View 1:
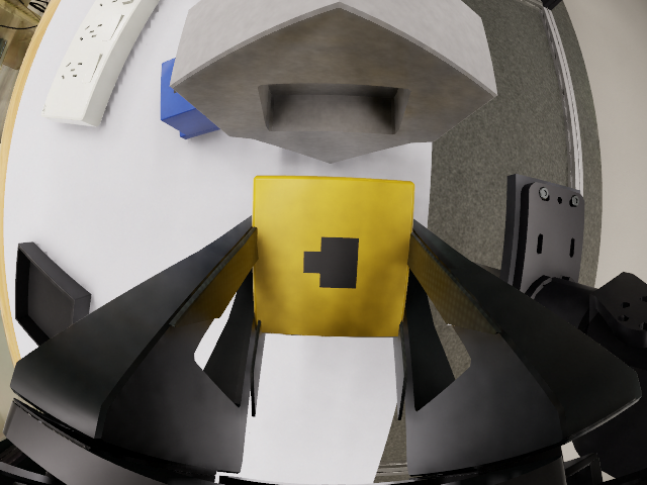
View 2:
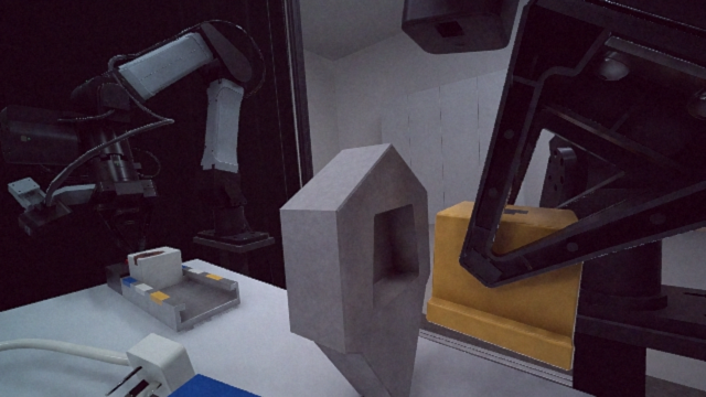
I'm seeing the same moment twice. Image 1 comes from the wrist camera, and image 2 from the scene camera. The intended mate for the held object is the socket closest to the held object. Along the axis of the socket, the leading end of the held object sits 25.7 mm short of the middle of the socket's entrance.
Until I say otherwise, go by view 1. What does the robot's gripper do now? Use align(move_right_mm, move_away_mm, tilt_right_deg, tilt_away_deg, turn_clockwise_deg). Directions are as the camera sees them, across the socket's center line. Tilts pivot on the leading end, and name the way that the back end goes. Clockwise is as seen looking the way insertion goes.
align(-0.5, 2.3, 1, -5, 0)
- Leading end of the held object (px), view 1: [333, 180]
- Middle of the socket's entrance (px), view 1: [333, 112]
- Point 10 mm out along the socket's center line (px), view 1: [332, 138]
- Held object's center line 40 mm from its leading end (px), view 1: [328, 294]
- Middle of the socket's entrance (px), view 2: [398, 250]
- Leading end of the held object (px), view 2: [447, 251]
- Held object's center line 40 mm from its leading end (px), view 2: [553, 272]
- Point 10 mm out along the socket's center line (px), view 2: [416, 253]
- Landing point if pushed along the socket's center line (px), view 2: [398, 246]
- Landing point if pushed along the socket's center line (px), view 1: [334, 109]

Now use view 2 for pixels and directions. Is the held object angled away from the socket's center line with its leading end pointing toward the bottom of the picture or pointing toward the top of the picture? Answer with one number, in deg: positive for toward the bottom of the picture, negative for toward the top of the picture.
-5.2

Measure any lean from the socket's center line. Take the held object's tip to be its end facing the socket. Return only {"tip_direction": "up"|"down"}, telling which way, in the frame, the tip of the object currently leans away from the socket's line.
{"tip_direction": "up"}
